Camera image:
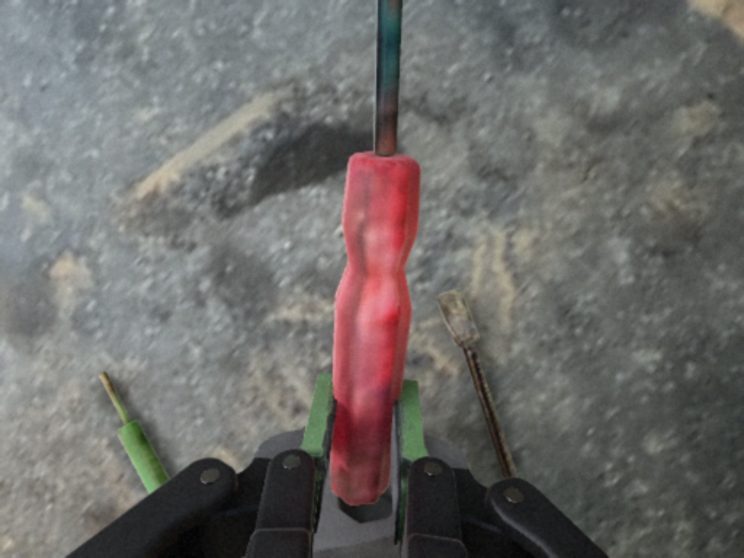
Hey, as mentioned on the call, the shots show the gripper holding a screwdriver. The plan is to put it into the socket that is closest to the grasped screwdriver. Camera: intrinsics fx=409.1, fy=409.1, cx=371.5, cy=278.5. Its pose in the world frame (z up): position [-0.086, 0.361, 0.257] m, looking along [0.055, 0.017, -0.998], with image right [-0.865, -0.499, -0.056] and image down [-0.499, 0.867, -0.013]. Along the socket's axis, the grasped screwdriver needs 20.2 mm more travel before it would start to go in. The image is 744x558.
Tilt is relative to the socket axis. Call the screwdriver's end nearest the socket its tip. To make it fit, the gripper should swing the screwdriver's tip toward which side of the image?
Right
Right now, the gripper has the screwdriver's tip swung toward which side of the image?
Left
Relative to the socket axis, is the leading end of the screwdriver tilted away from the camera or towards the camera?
towards
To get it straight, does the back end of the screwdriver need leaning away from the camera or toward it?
Toward the camera
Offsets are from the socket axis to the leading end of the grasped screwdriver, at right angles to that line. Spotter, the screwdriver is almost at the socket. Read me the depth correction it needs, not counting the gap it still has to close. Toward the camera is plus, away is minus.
-10 mm
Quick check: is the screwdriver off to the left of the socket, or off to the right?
It's off to the left.
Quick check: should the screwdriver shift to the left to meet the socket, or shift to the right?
It should shift to the right.
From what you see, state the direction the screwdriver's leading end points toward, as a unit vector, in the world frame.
[-0.37, 0.81, -0.45]
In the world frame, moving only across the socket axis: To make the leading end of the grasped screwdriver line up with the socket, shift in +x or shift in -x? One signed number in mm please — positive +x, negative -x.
1
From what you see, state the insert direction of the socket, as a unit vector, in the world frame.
[-0.48, 0.72, -0.50]
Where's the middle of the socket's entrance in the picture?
(369, 489)
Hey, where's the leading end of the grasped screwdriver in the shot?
(359, 481)
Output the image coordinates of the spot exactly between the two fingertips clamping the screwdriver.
(364, 403)
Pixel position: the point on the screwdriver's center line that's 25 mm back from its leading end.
(362, 434)
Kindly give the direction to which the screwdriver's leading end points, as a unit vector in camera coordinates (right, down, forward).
[-0.06, 0.90, 0.44]
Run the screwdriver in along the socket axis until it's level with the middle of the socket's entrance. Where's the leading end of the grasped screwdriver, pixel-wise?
(363, 511)
